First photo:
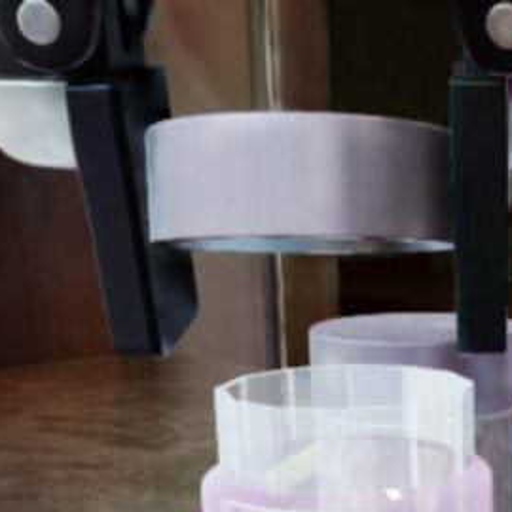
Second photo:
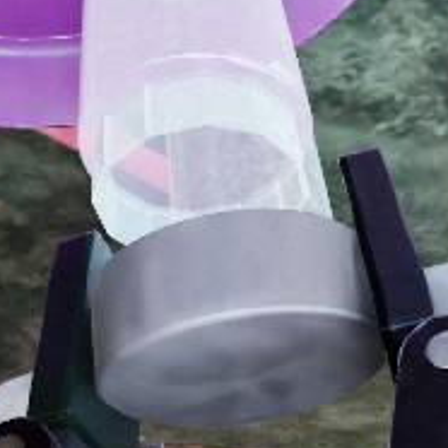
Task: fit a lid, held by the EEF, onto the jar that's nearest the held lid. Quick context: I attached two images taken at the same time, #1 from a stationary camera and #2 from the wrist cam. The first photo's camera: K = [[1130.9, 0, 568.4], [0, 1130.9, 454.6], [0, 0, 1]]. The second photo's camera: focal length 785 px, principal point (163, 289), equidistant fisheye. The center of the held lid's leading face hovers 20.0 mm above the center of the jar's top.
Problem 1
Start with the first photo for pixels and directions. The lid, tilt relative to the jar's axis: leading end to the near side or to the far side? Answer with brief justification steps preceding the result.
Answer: If it were straight, the lid would be seen about 86° from end-on
It's seen about 93° from end-on
Its rear end leans 93 - 86 = 7° to the far side, so its leading end points to the near side
So: near side
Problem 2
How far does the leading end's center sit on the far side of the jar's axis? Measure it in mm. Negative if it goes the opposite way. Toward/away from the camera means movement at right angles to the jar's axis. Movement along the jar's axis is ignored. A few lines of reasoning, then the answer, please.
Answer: The first photo: leading end at (313, 246), jar at (346, 385)
The second photo: leading end at (232, 287), jar at (202, 198)
Let g be the gap along the axis, d the offset away from the first photo's camera, and s the offset to the right in the first photo
s ≈ -3.8 mm
In the first photo it looks 19.6 mm out along the axis: 0.98 g + 0.18 d = 19.6
In the second photo it looks 13.7 mm out along the axis: 0.76 g + 0.59 d + 0.28 s = 13.7
Solving: g = 20.2 mm, d = -1.0 mm
So: -1.0
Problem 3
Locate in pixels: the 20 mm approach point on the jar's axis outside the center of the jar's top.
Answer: (340, 246)
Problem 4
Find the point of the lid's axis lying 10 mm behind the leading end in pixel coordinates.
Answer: (310, 173)
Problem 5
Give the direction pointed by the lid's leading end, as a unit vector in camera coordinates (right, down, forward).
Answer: [0.00, 0.99, 0.13]
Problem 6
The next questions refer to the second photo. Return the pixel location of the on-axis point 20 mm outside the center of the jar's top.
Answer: (212, 297)
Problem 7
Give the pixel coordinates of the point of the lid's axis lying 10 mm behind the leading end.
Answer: (241, 347)
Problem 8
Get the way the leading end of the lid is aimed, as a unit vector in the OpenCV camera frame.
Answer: [-0.10, -0.88, 0.47]
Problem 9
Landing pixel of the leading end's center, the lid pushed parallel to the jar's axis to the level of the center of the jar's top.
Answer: (220, 187)
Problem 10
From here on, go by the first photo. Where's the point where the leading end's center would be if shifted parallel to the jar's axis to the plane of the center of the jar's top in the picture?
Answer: (319, 386)
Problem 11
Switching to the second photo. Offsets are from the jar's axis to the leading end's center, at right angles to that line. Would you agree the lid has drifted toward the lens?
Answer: Yes
